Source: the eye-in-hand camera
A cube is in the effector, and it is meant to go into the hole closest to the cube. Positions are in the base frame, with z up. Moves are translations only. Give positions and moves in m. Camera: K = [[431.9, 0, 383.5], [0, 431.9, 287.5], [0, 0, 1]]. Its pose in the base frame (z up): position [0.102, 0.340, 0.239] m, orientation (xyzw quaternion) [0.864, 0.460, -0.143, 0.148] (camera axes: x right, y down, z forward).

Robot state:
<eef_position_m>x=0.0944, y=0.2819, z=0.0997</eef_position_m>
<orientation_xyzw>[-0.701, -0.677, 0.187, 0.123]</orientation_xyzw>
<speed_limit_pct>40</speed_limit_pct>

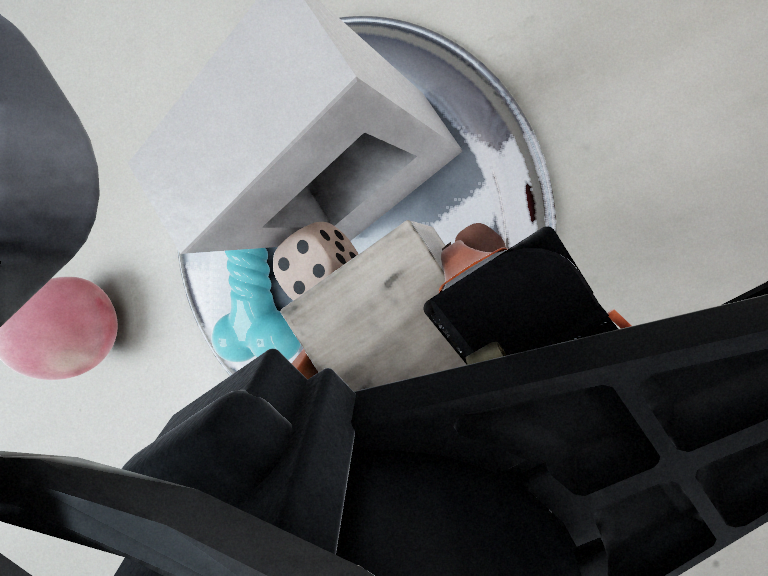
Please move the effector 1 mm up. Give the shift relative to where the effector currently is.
x=0.0000, y=0.0000, z=0.0010
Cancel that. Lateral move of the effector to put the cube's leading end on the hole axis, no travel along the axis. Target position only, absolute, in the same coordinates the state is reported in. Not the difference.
x=0.0944, y=0.2833, z=0.0792
